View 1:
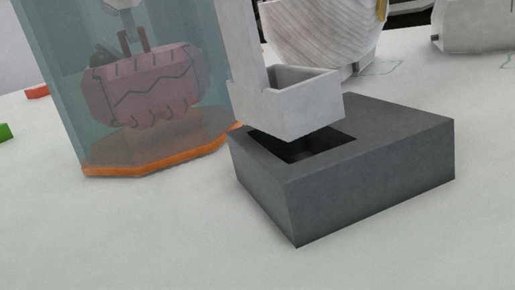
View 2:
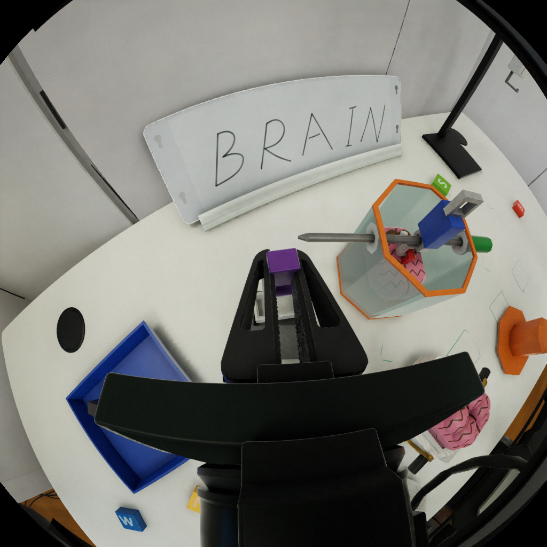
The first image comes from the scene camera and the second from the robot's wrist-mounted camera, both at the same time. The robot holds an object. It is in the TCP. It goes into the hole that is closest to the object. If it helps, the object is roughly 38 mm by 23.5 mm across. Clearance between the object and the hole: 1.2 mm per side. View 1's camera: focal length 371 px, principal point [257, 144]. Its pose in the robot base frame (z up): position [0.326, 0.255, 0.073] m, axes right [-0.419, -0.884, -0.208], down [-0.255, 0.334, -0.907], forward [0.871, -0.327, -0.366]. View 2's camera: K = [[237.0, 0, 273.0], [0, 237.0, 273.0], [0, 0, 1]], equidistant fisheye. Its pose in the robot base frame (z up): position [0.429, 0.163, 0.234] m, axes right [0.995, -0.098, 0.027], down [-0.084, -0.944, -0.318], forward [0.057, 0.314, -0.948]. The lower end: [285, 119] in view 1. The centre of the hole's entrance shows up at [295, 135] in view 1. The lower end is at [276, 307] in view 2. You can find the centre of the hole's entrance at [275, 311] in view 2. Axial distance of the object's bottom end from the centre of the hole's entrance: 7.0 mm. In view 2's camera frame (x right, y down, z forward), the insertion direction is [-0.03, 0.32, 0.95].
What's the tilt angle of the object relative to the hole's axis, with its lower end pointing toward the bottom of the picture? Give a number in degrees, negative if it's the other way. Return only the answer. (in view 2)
1
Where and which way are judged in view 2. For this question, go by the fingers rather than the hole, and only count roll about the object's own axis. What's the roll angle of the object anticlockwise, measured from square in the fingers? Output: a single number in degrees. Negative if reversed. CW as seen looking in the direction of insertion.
7
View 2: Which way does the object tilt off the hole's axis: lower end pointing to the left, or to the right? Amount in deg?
0°
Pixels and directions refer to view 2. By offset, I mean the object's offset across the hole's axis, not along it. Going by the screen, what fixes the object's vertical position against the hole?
Bring it lower
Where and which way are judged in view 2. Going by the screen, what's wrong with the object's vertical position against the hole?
It's high
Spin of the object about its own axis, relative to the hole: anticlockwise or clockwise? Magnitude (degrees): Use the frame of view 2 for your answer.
Anticlockwise, 7°
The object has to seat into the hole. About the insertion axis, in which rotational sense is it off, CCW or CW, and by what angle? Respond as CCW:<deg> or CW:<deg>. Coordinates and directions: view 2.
CCW:7
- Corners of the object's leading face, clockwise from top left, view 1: [235, 120], [284, 101], [345, 117], [288, 143]
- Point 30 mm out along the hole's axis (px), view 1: [280, 53]
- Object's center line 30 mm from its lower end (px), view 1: [268, 34]
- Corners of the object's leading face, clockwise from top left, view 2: [252, 297], [295, 291], [299, 316], [256, 323]
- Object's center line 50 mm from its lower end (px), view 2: [278, 292]
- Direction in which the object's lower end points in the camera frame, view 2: [-0.02, 0.34, 0.94]
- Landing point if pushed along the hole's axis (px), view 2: [275, 308]
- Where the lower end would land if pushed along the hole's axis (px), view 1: [289, 136]
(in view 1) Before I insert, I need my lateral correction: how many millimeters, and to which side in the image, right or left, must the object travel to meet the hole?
2.2 mm, right
